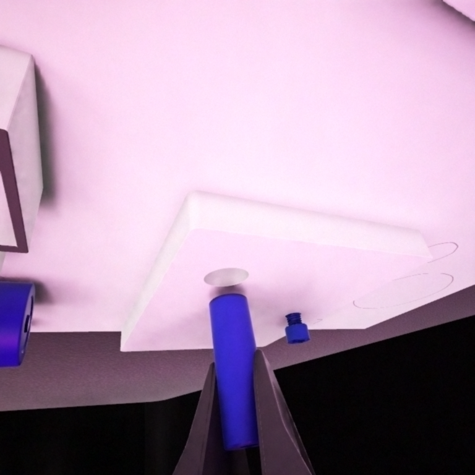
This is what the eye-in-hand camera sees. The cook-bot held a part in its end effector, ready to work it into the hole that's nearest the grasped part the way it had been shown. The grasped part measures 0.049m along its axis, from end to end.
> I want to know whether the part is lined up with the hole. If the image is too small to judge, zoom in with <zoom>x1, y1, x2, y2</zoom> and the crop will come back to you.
<zoom>60, 190, 340, 470</zoom>
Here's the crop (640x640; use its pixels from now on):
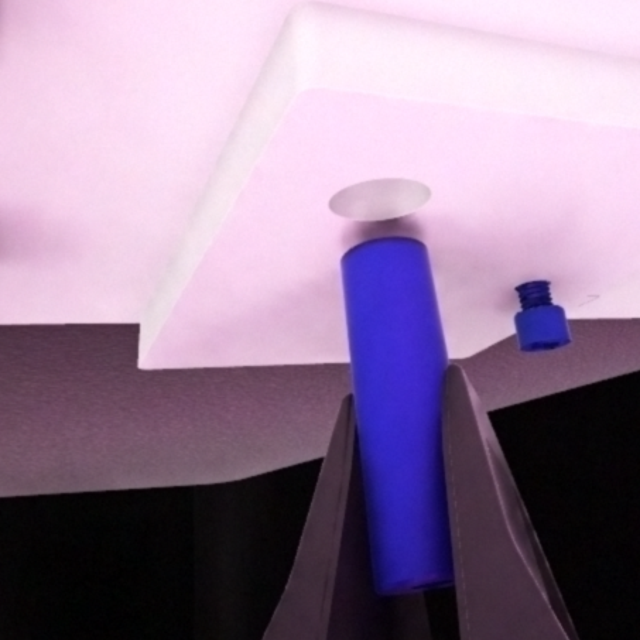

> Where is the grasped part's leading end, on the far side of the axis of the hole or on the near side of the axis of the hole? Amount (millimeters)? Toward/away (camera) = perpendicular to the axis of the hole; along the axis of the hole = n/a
9.4 mm to the far side

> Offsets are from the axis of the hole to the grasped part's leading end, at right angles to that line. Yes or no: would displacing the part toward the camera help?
Yes

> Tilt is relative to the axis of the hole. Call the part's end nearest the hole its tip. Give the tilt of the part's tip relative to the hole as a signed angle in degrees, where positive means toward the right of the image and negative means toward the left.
-2°

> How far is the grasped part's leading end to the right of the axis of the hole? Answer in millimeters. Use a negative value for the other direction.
-0.5

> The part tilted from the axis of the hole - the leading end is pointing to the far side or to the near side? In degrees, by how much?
8° to the far side

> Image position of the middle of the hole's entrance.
(380, 201)

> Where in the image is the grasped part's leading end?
(384, 256)

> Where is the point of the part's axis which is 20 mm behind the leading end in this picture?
(400, 369)

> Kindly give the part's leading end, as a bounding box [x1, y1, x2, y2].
[339, 233, 428, 276]

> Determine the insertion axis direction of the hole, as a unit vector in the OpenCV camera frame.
[-0.12, -0.86, 0.50]

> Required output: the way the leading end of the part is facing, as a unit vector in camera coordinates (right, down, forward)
[-0.15, -0.78, 0.61]

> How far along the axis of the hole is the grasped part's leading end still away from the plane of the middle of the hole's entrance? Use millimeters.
6.3 mm

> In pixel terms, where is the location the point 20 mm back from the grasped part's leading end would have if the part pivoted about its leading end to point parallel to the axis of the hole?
(397, 374)

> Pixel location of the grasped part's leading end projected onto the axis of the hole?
(384, 236)

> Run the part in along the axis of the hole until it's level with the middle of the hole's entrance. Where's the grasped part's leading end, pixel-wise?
(380, 222)
